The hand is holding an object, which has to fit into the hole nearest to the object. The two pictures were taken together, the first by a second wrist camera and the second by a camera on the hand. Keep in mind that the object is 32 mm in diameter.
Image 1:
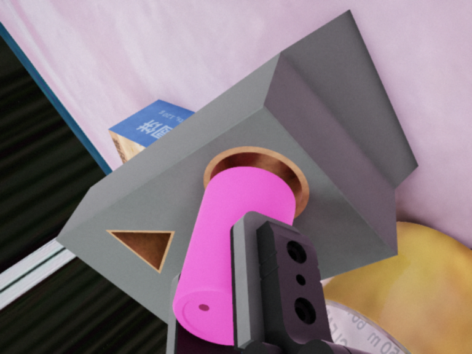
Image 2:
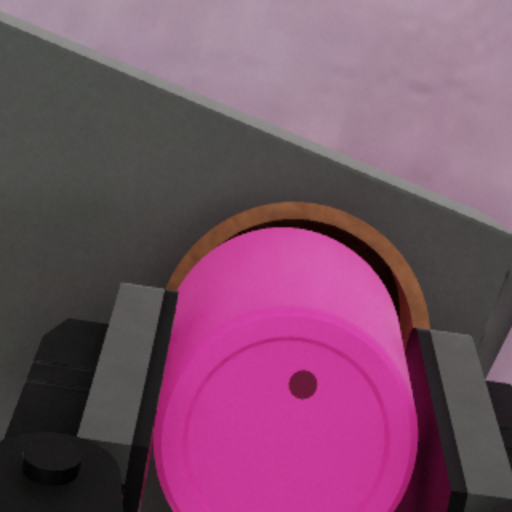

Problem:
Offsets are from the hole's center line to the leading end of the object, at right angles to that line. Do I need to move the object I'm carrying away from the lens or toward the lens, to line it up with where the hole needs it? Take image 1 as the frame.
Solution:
I need to move it toward the lens.

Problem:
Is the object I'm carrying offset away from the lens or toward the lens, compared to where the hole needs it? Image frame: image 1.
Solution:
It's offset away from the lens.

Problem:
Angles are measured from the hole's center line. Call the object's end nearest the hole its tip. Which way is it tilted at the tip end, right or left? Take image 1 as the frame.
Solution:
left

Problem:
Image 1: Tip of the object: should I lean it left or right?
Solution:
Right.

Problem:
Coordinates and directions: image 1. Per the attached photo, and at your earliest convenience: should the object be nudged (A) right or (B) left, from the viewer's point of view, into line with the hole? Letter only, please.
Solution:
A
